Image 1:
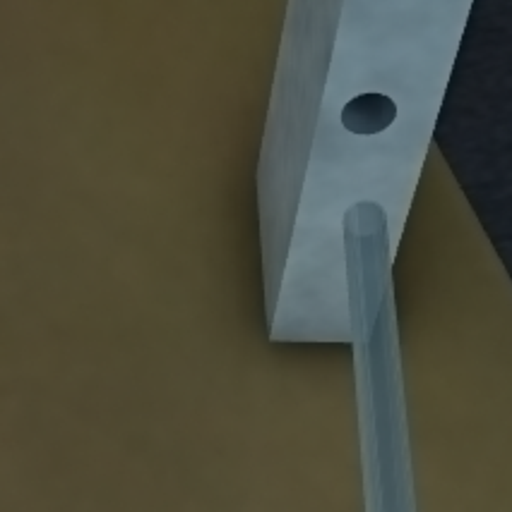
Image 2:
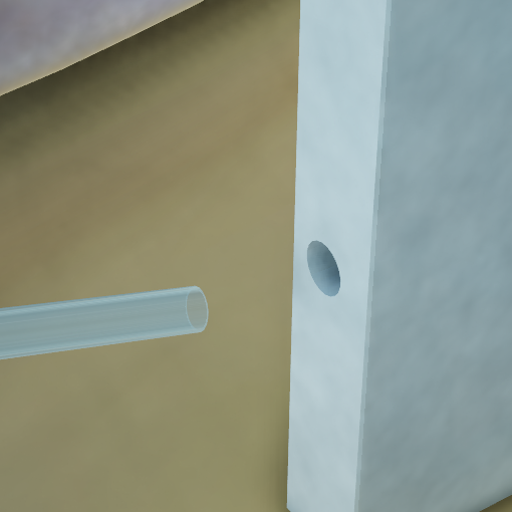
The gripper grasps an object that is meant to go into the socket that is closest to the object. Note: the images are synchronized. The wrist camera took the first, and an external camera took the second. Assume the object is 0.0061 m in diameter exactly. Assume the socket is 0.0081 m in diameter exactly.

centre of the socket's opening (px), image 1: x=368, y=114
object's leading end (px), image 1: x=364, y=218
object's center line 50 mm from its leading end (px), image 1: x=386, y=462
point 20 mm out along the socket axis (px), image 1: x=379, y=223
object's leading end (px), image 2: x=196, y=309
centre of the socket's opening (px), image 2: x=323, y=268
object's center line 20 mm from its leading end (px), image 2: x=52, y=327
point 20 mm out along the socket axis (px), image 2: x=196, y=316
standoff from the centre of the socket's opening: 18.8 mm
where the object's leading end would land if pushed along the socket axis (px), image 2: x=315, y=264
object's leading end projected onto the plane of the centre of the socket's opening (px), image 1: x=354, y=116
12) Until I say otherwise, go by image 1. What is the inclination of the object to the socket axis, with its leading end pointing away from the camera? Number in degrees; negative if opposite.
13
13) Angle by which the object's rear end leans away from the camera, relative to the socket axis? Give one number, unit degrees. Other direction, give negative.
-13
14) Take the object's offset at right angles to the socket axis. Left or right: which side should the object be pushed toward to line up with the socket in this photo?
right
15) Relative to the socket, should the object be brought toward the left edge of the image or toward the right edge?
It should be brought toward the right edge.
